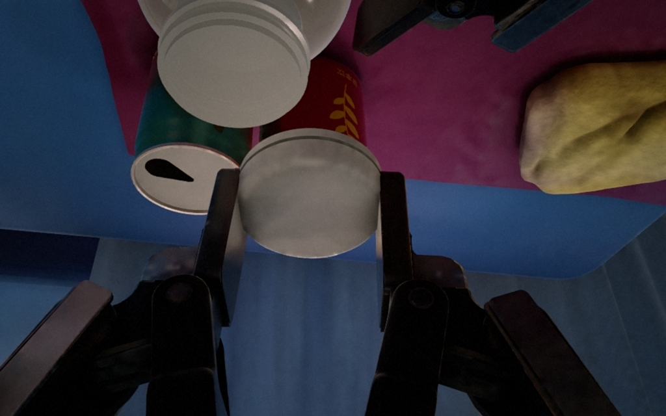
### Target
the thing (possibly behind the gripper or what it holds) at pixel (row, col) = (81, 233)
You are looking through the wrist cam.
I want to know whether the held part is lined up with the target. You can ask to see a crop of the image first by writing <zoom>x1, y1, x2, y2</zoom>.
<zoom>50, 26, 440, 416</zoom>
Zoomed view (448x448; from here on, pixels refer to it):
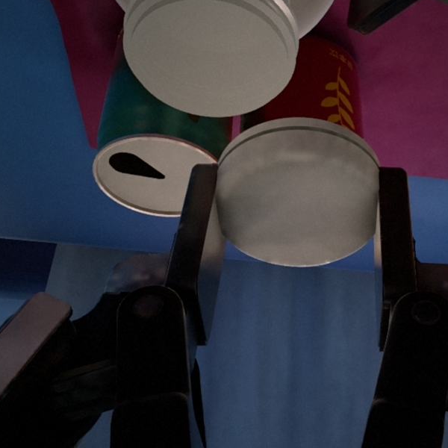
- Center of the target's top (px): (210, 63)
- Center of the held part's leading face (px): (299, 180)
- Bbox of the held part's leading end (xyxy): [216, 117, 381, 233]
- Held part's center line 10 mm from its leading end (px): (298, 211)
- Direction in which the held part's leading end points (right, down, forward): [-0.02, -0.74, 0.67]
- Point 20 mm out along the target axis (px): (203, 130)
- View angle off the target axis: 43 deg
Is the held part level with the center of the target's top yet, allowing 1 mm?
No
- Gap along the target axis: 16.2 mm
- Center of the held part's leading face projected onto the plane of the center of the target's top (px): (299, 129)
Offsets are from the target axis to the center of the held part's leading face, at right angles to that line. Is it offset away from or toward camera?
Away
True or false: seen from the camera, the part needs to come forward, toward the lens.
True
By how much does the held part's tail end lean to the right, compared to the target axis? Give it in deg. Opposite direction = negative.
-1
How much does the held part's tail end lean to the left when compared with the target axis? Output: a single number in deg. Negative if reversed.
1
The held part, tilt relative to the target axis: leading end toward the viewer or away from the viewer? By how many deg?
Away, 7 deg
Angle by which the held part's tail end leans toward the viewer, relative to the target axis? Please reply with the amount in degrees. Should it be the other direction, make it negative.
7
